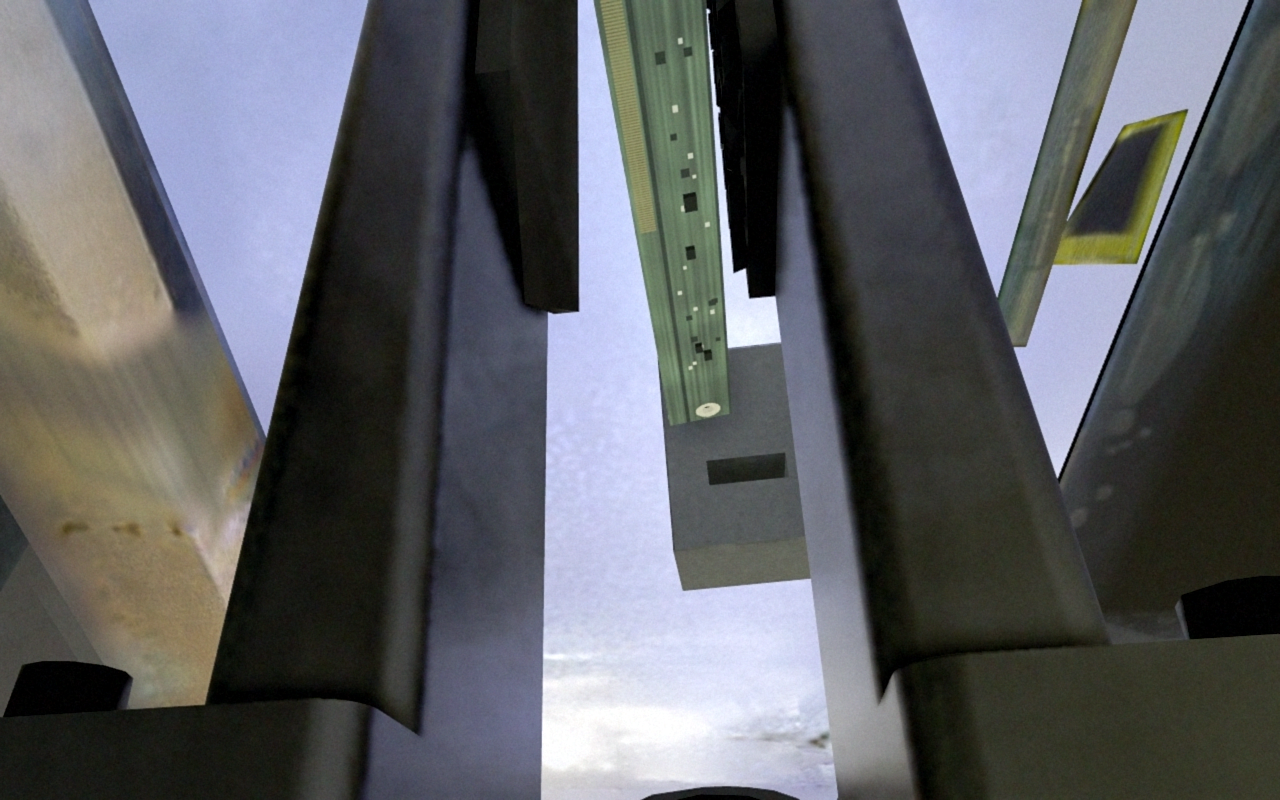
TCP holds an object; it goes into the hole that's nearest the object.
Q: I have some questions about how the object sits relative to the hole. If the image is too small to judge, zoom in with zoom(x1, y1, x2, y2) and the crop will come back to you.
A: zoom(580, 320, 820, 560)
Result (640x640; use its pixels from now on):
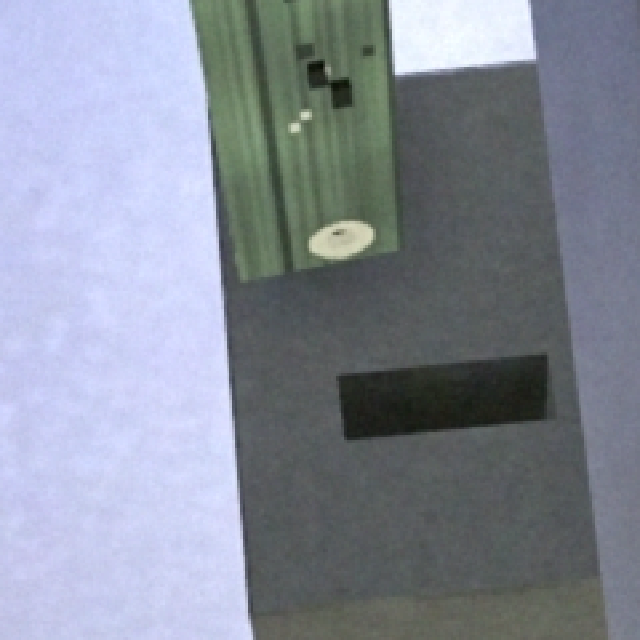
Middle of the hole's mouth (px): x=445, y=397
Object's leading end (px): x=321, y=259
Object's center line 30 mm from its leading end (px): x=293, y=32
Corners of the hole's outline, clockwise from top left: x=335, y=375, x=547, y=352, x=557, y=419, x=342, y=441
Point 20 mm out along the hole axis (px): x=439, y=278
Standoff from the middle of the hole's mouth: 24 mm
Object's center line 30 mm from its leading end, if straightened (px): x=291, y=30
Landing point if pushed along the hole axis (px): x=339, y=400
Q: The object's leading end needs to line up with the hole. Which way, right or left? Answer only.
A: Right
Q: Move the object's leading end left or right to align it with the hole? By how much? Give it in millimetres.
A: Right, 8 mm
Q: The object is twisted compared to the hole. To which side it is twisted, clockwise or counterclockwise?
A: Counterclockwise
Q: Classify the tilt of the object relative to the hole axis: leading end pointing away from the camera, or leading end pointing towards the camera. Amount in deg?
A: 0°
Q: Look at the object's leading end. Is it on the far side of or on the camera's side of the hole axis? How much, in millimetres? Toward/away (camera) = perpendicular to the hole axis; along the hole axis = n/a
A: 0 mm
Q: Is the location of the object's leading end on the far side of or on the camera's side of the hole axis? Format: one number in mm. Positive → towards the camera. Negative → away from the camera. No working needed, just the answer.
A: 0
